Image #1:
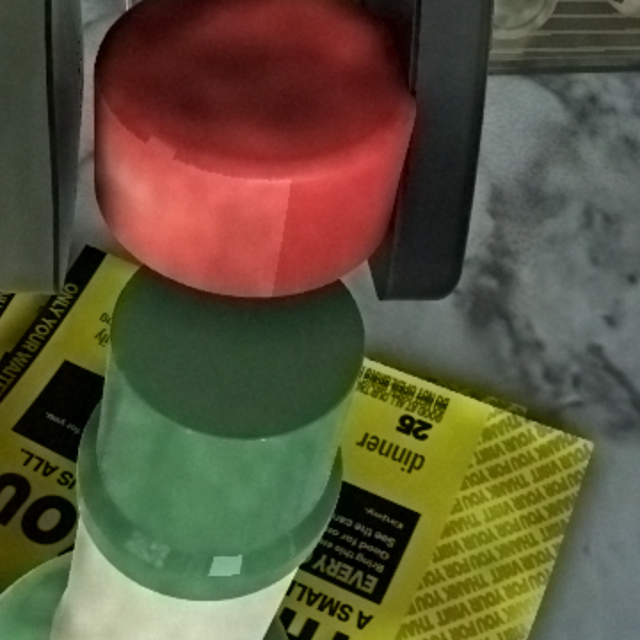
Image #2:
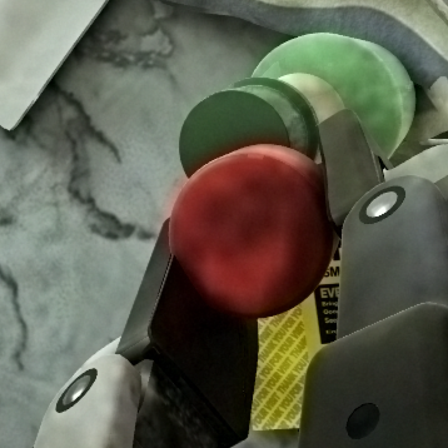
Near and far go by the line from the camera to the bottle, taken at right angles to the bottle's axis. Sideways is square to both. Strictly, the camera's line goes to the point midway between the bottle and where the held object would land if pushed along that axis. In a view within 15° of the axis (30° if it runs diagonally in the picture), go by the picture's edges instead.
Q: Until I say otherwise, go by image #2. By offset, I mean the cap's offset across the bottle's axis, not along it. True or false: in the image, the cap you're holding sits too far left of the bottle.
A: False
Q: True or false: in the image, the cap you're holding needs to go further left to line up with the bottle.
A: True
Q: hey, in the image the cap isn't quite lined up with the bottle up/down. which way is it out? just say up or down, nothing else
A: down
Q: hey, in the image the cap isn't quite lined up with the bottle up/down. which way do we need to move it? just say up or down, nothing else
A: up
